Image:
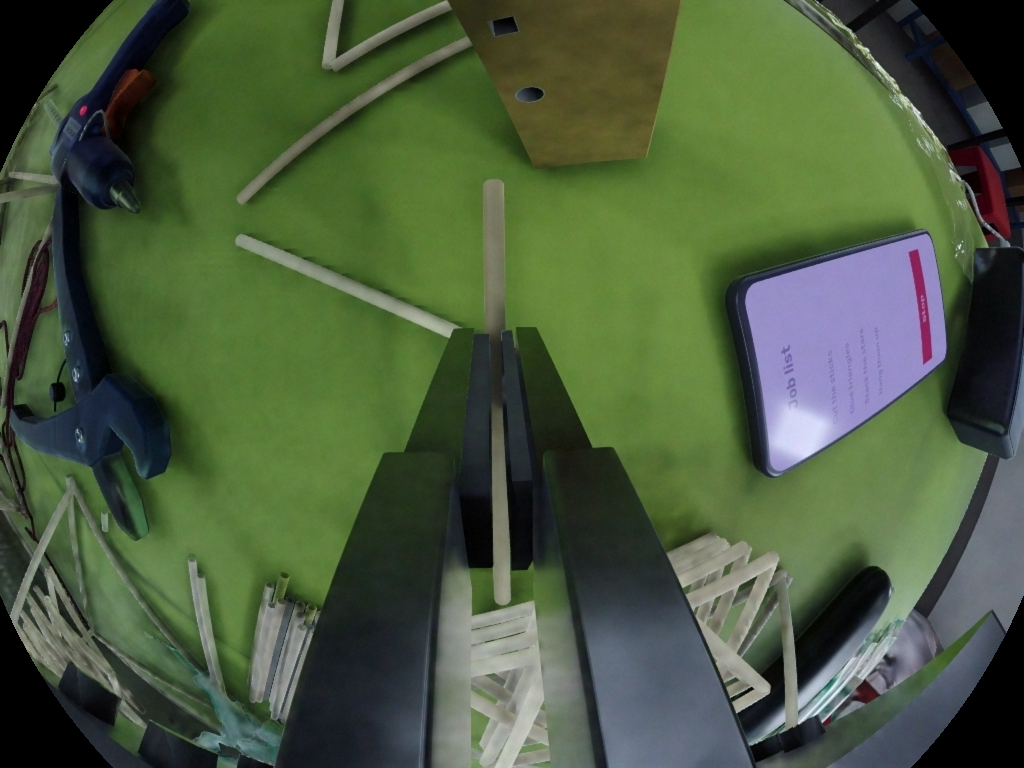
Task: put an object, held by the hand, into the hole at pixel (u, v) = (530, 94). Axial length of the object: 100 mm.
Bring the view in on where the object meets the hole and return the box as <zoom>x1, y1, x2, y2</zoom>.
<zoom>360, 30, 650, 320</zoom>
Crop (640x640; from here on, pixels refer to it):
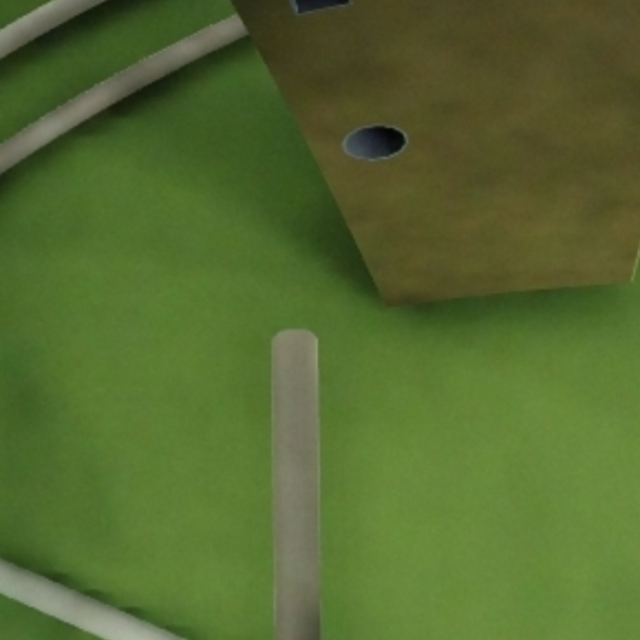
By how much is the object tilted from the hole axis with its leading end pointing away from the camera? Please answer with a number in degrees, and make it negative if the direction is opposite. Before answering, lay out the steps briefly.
Leading end at (294, 334)
20 mm back along its center line: (296, 543)
If it were straight, that would be at (315, 541)
The difference has a component of 2.0 px further from the camera
At about 1.87 px/mm, that's 2.0 / 1.87 = 1.1 mm
Its tail end leans asin(1.1 / 20) = 3° that way, so its leading end points nearer to the camera
So: -3
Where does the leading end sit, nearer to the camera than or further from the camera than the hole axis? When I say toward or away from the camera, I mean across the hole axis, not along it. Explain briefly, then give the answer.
Leading end at (294, 334), hole at (375, 142)
Gap along the axis ≈ 18.4 mm
Pushed straight in, it lands at (278, 175)
Its miss has a component of 21.8 px further from the camera
Scale that way ≈ 5.43 px/mm
Offset = 21.8 / 5.43 = 4.0 mm
So: Further
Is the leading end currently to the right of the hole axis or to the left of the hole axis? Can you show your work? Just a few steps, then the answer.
Leading end at (294, 334), hole at (375, 142)
Gap along the axis ≈ 18.4 mm
Pushed straight in, it lands at (278, 175)
Its miss has a component of 99.8 px to the left
Scale that way ≈ 10.49 px/mm
Offset = 99.8 / 10.49 = 9.5 mm
So: Left
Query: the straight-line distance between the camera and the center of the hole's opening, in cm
8.7 cm
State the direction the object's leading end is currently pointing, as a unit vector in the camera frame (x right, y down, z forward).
[-0.01, -0.98, -0.19]
